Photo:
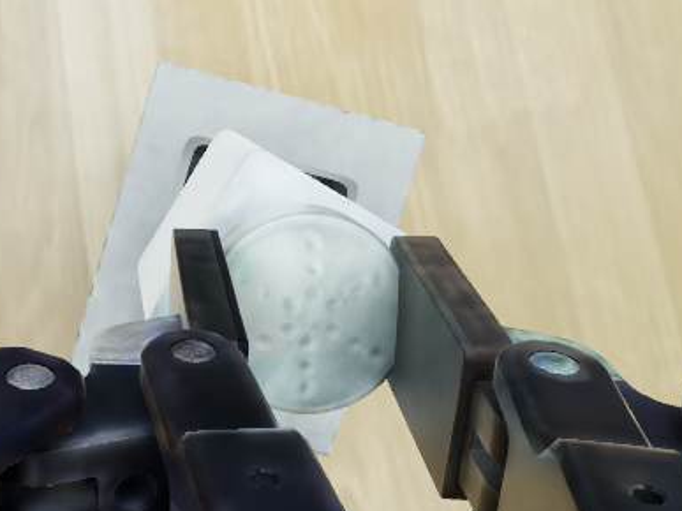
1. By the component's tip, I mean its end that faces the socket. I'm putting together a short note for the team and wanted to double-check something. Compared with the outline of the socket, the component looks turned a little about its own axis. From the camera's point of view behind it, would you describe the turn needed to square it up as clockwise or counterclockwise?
Counterclockwise
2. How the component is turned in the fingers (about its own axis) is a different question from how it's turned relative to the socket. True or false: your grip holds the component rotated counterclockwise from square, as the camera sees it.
False
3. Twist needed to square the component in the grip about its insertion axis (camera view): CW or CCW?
CCW
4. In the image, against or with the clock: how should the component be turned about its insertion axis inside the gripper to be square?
against the clock
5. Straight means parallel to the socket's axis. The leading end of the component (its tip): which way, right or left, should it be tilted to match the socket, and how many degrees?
Right, 8°
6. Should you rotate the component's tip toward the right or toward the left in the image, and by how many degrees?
Toward the right, 8°
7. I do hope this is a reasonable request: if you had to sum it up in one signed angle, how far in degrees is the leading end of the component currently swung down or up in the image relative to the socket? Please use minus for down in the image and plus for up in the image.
+8°
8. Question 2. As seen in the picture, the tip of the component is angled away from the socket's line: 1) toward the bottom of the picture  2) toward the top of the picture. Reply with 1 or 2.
2
